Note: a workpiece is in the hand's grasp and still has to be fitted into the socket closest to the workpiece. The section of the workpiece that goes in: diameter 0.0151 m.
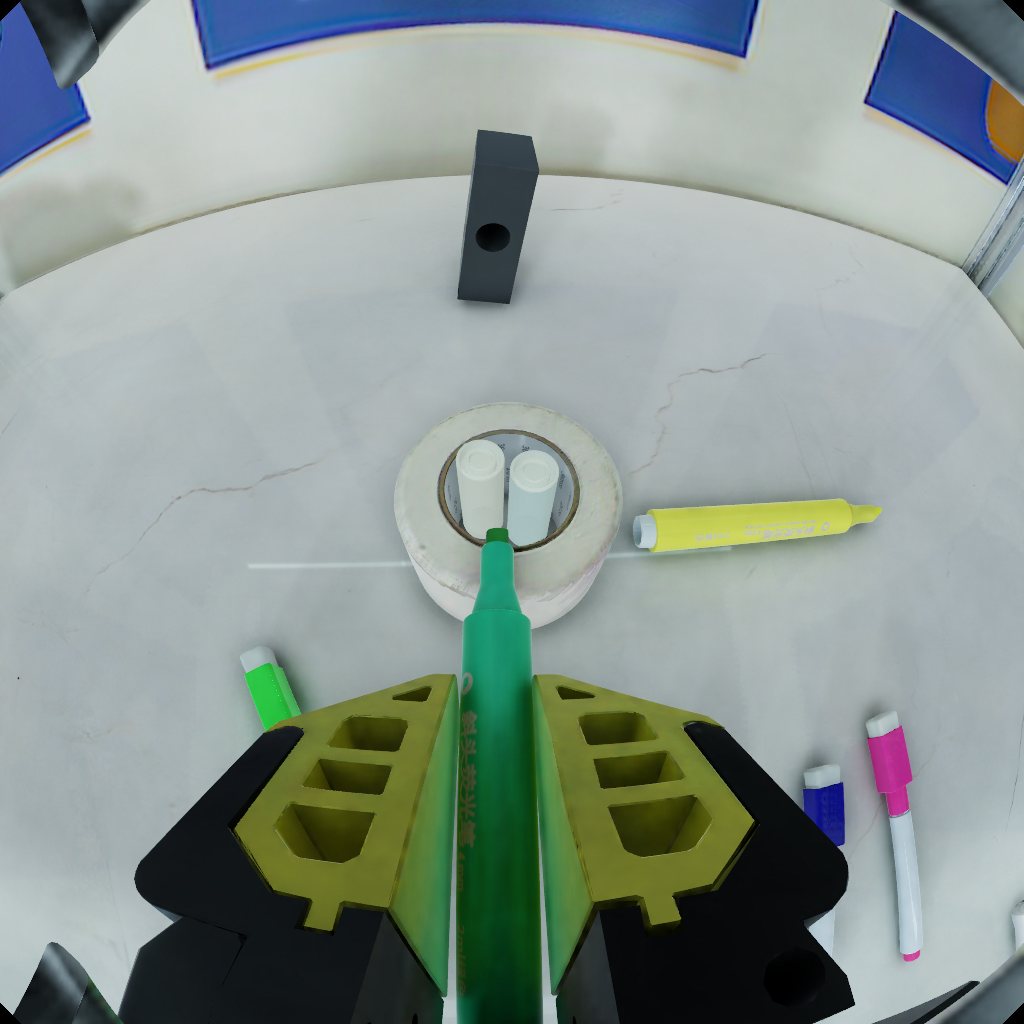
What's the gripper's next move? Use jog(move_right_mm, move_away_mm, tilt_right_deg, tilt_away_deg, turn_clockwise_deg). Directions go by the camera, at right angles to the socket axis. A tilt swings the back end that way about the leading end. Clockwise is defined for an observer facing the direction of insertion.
jog(0.1, 11.1, 1, 10, 0)
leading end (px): (497, 528)
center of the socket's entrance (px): (492, 237)
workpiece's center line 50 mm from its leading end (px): (497, 728)
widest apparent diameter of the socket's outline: 35 px
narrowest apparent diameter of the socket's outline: 29 px
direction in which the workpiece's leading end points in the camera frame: [-0.01, -0.79, 0.62]
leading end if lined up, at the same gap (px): (498, 546)
